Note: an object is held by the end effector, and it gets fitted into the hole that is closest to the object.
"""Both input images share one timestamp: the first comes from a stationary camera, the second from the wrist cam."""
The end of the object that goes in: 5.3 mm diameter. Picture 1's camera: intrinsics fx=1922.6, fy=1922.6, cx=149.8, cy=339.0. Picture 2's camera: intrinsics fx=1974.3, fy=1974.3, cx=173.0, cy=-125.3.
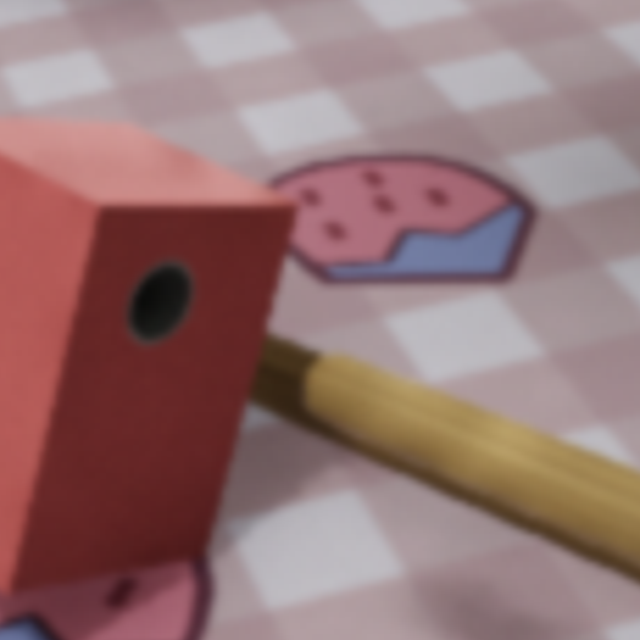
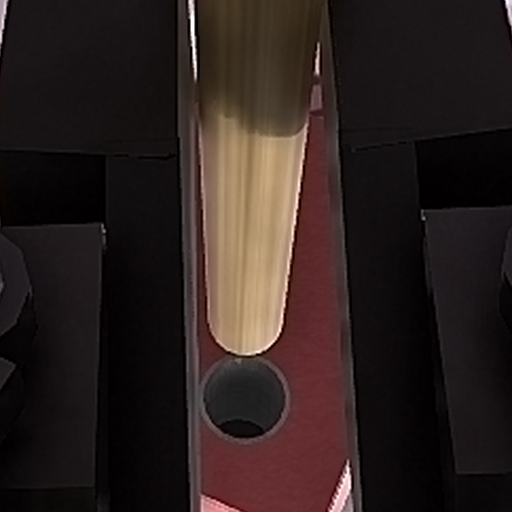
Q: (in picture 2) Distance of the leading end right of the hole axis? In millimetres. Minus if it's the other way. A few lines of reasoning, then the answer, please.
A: Leading end at [245, 323], hole at [244, 397]
Gap along the axis ≈ 17.2 mm
Pushed straight in, it lands at [238, 401]
Its miss has a component of 5.3 px left
Scale that way ≈ 12.89 px/mm
Offset = 5.3 / 12.89 = 0.4 mm
So: -0.4
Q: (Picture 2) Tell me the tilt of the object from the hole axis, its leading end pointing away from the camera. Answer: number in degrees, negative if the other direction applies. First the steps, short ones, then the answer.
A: If it were straight, the object would be seen about 20° from end-on
It's seen about 15° from end-on
Its back end leans 20 - 15 = 5° toward the camera, so its leading end points away from the camera
So: 5
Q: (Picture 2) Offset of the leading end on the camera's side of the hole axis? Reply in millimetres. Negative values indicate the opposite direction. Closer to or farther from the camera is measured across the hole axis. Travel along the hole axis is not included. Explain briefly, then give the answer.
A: Picture 2: leading end at [245, 323], hole at [244, 397]
Picture 1: leading end at [320, 381], hole at [160, 302]
Let g be the gap along the axis, d the offset away from picture 2's camera, and s the offset to the right in picture 2
s ≈ -0.4 mm
In picture 2 it looks 5.0 mm out along the axis: 0.31 g + 0.95 d = 5.0
In picture 1 it looks 13.1 mm out along the axis: 0.76 g + 0.42 d - 0.5 s = 13.1
Solving: g = 17.2 mm, d = -0.3 mm
So: 0.3
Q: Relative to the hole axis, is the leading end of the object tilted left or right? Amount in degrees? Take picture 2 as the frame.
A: right, 1°
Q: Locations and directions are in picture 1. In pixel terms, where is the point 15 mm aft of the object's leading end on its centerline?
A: [480, 448]
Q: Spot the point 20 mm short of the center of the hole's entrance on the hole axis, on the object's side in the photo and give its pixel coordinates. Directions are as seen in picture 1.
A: [343, 402]
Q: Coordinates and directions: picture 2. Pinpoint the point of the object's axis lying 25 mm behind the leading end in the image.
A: [249, 211]
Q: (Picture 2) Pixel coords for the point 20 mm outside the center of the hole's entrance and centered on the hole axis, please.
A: [252, 305]
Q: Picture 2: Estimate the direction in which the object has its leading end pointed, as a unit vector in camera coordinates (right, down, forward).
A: [0.02, 0.47, 0.88]
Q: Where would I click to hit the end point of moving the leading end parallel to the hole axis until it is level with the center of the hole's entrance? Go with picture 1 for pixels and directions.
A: [164, 297]
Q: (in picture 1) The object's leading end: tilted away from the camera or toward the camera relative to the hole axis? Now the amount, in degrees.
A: away, 3°
